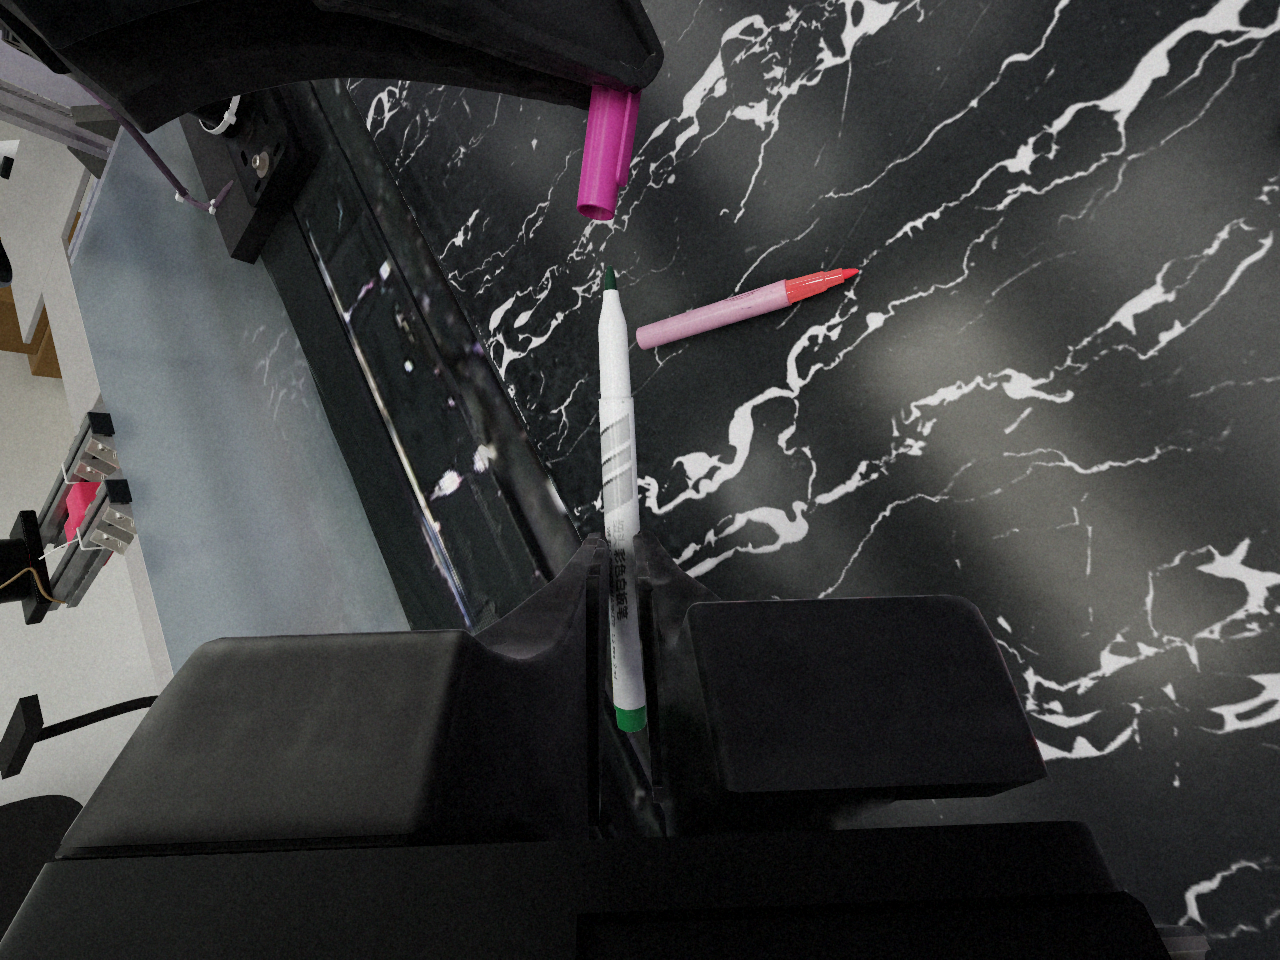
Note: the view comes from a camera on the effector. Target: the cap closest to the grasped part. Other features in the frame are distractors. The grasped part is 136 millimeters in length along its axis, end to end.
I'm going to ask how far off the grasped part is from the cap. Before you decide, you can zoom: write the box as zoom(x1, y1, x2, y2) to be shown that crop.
zoom(560, 140, 780, 360)
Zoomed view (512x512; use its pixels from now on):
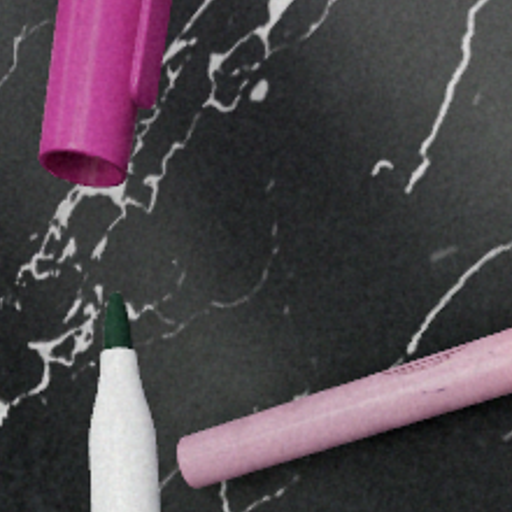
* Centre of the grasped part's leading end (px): [115, 292]
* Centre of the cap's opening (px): [82, 169]
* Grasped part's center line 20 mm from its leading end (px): [123, 465]
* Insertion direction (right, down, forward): [0.16, -0.98, -0.12]
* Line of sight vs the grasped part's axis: 74°
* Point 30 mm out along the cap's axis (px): [45, 421]
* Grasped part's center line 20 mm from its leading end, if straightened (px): [89, 463]
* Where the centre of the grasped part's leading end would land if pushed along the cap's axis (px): [135, 160]
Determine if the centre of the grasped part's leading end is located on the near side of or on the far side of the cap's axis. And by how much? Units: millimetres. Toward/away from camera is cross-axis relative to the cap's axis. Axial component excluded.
Near side, 6.0 mm
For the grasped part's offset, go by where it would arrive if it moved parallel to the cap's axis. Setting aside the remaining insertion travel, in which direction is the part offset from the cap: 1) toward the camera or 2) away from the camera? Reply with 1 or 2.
1
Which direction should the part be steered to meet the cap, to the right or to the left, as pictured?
It should be steered to the left.
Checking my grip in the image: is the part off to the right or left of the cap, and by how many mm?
Right, 6.0 mm
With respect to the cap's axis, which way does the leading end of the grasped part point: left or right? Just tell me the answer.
Left
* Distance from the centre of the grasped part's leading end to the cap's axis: 8.5 mm
